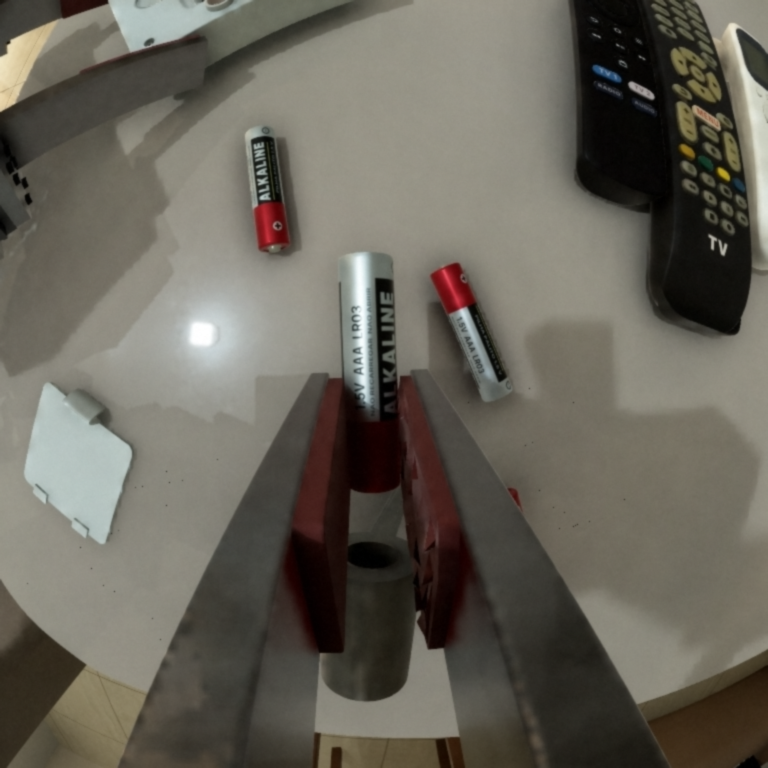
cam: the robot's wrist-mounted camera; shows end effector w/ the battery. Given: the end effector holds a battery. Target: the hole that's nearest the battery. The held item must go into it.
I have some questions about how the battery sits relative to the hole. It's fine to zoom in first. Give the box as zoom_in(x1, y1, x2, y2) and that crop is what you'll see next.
zoom_in(180, 280, 520, 620)
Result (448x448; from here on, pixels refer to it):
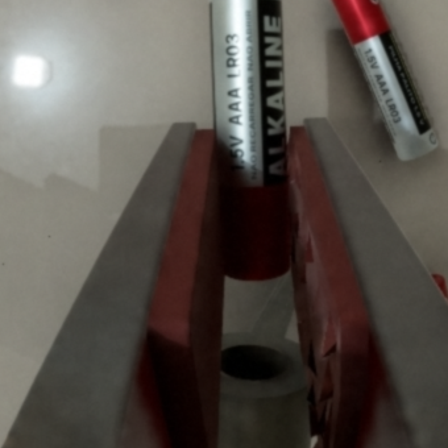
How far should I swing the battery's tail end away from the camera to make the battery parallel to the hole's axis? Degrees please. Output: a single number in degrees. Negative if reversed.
1
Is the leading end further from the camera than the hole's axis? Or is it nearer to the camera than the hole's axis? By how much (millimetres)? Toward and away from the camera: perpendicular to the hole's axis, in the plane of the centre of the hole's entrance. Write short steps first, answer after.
Leading end at (256, 276), hole at (251, 361)
Gap along the axis ≈ 12.8 mm
Pushed straight in, it lands at (251, 352)
Its miss has a component of 8.8 px further from the camera
Scale that way ≈ 3.12 px/mm
Offset = 8.8 / 3.12 = 2.8 mm
Answer: 2.8 mm further
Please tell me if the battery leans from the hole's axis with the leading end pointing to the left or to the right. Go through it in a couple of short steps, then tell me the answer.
Leading end at (256, 276)
30 mm back along its center line: (247, 70)
If it were straight, that would be at (268, 70)
The difference has a component of 20.8 px to the left
At about 7.2 px/mm, that's 20.8 / 7.2 = 2.9 mm
Its tail end leans asin(2.9 / 30) = 6° that way, so its leading end points to the right
Answer: Right
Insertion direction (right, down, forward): [-0.06, 0.99, 0.09]
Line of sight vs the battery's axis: 69°
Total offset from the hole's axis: 2.8 mm
